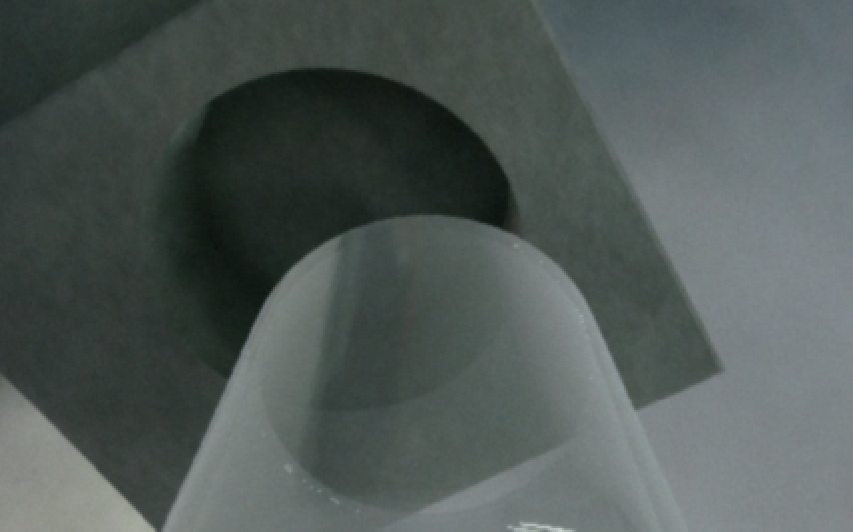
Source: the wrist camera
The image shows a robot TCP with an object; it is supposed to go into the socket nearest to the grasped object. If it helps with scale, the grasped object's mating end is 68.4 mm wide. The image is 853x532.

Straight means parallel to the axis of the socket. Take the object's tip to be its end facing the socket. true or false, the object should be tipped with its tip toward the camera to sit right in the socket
true

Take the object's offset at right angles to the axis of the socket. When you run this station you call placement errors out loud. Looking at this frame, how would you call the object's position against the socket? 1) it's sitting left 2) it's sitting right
2

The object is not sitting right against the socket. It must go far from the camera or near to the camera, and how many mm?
Near to the camera, by 18.4 mm.
